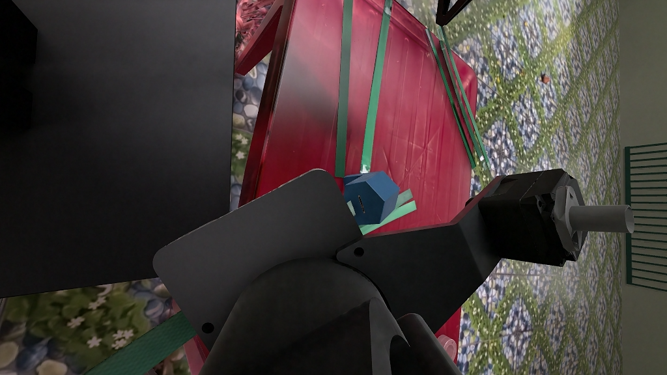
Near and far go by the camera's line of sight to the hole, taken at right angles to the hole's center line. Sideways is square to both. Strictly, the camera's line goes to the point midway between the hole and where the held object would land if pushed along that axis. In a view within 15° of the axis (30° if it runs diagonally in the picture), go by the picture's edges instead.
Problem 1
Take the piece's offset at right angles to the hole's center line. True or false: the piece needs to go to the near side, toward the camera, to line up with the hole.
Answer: True
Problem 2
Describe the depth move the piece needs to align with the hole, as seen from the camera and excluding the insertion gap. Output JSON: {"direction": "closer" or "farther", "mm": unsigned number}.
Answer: {"direction": "closer", "mm": 3.1}
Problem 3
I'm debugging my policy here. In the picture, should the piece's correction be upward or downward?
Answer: Downward
